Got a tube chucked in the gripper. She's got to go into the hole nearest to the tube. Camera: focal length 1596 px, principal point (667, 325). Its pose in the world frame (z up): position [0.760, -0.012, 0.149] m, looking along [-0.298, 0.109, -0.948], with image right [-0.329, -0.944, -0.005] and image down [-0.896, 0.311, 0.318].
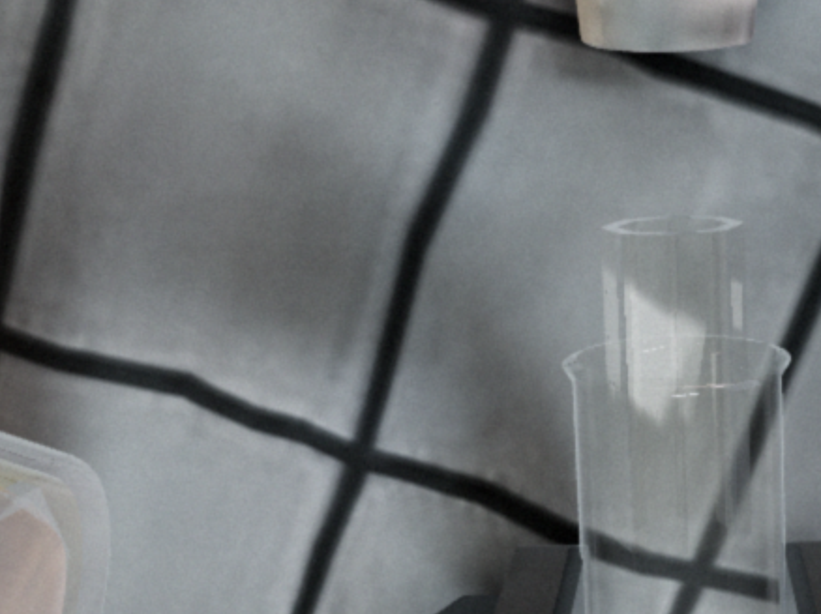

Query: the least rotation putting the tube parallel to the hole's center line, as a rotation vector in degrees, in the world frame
[-2, -6, -1]
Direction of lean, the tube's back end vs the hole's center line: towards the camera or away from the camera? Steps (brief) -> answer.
Leading end at (672, 224)
30 mm back along its center line: (682, 541)
If it were straight, that would be at (677, 528)
The difference has a component of 14.6 px towards the camera
At about 4.49 px/mm, that's 14.6 / 4.49 = 3.3 mm
Its back end leans asin(3.3 / 30) = 6° that way, so its leading end points away from the camera
Answer: Towards
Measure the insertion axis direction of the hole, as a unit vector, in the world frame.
[0.95, -0.31, -0.02]
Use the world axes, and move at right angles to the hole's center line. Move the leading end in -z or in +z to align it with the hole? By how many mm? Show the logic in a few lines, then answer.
Move right ≈ -0.2 mm, along [-0.31, -0.95, -0.01]
Move away from the camera ≈ -2.2 mm, along [-0.01, 0.01, -1.00]
z: -0.2 × -0.01 + -2.2 × -1.0 = 2.2 mm
Answer: +z, 2.2 mm
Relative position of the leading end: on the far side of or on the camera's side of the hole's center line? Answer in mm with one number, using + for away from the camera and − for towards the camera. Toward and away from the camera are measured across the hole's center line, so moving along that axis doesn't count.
2.2
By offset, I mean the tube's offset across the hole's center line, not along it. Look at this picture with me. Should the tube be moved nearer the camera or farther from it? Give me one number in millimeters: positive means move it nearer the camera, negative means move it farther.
+2.2 mm
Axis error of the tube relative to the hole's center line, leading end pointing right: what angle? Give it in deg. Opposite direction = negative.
-1
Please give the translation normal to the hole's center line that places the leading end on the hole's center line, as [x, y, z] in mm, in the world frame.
[0.1, 0.2, 2.2]
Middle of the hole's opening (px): (667, 40)
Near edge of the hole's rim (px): (667, 51)
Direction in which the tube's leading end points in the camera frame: [-0.03, -0.98, -0.20]
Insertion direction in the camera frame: [-0.02, -0.95, -0.30]
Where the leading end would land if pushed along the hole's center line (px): (669, 37)
